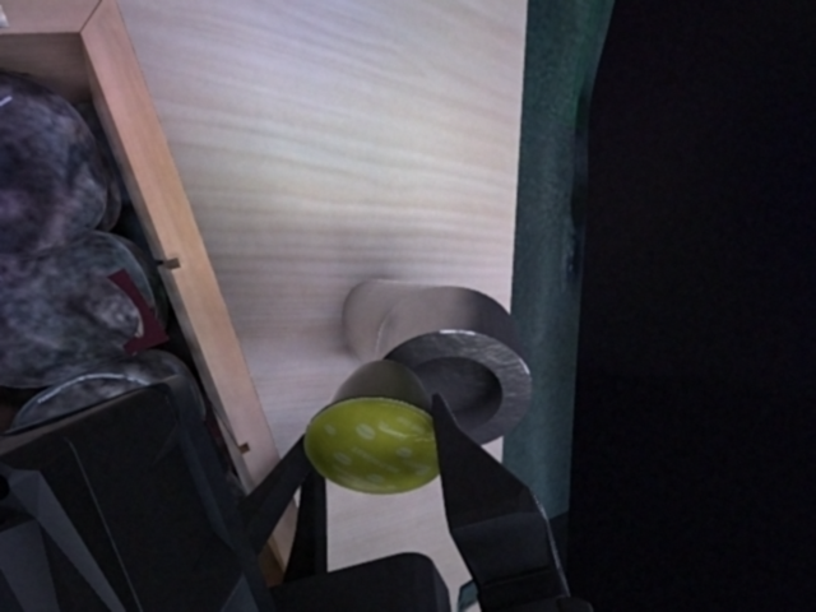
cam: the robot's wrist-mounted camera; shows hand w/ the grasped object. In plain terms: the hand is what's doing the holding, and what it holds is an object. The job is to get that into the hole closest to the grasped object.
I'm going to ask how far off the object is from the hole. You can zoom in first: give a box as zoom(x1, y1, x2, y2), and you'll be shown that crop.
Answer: zoom(160, 160, 580, 580)
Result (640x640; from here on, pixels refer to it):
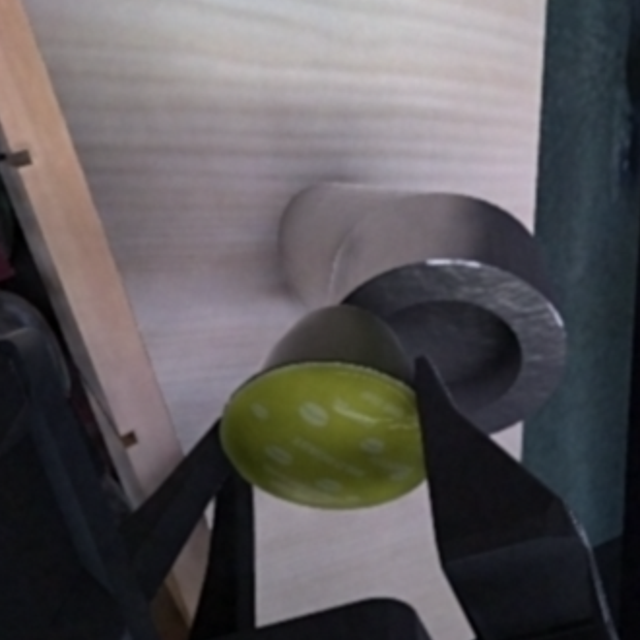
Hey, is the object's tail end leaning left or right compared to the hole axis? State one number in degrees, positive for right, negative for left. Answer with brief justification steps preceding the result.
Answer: Leading end at (342, 341)
30 mm back along its center line: (332, 426)
If it were straight, that would be at (331, 425)
The difference has a component of 1.0 px right
At about 4.06 px/mm, that's 1.0 / 4.06 = 0.2 mm
Its tail end leans asin(0.2 / 30) = 0° that way
Answer: 0
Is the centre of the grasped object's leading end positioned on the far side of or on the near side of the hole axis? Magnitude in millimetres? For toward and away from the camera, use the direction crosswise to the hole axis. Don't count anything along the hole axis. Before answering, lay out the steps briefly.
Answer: Leading end at (342, 341), hole at (442, 361)
Gap along the axis ≈ 0.3 mm
Pushed straight in, it lands at (342, 341)
Its miss has a component of 16.3 px to the near side
Scale that way ≈ 2.6 px/mm
Offset = 16.3 / 2.6 = 6.3 mm
Answer: near side, 6.3 mm
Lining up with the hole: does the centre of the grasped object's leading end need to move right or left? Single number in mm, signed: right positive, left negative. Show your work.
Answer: Leading end at (342, 341), hole at (442, 361)
Gap along the axis ≈ 0.3 mm
Pushed straight in, it lands at (342, 341)
Its miss has a component of 100.6 px left
Scale that way ≈ 3.5 px/mm
Offset = 100.6 / 3.5 = 28.7 mm
Answer: 28.7
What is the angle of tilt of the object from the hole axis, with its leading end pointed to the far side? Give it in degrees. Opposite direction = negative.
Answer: -1
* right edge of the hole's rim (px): (522, 364)
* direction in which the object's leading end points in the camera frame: [0.03, -0.55, 0.84]
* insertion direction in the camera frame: [0.04, -0.53, 0.84]
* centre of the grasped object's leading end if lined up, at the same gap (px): (442, 362)
